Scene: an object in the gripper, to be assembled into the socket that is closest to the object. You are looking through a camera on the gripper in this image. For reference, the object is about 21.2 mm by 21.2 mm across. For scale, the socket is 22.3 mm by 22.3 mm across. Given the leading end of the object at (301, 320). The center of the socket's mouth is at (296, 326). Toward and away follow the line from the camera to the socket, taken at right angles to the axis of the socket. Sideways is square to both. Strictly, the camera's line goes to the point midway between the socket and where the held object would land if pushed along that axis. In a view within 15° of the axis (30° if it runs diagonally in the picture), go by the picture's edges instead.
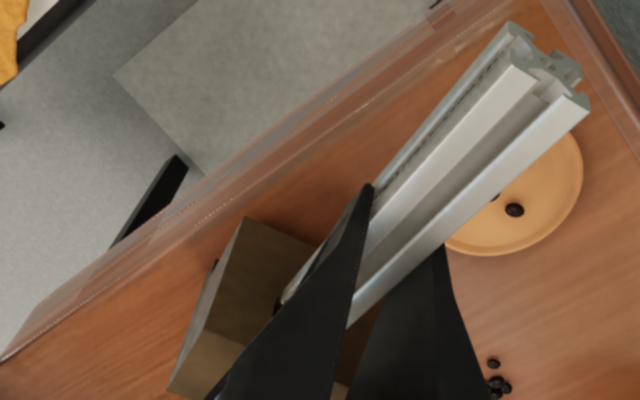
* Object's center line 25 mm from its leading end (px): (330, 290)
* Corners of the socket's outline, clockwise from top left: (277, 295), (324, 315), (317, 360), (266, 339)
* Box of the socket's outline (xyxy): [266, 295, 324, 360]
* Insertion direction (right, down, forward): [-0.44, 0.67, 0.60]
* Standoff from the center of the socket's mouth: 8.3 mm
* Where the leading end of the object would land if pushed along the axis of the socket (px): (292, 331)
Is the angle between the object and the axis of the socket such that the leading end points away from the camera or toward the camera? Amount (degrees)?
6.4° away
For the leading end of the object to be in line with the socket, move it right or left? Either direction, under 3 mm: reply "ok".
ok
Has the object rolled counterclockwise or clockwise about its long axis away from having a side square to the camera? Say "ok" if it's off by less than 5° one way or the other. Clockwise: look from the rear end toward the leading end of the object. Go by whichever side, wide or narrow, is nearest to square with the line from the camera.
Counterclockwise
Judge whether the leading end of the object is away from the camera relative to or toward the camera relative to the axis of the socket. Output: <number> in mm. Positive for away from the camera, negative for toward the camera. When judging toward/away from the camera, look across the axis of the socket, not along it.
-3.0
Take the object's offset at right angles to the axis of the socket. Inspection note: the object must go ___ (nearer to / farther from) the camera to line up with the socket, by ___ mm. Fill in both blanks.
Farther from, 3.0 mm
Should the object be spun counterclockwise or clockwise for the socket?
Counterclockwise
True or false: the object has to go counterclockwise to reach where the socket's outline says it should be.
True.
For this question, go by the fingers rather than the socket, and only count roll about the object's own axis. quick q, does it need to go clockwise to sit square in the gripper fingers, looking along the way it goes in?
no
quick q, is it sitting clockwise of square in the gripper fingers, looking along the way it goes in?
yes
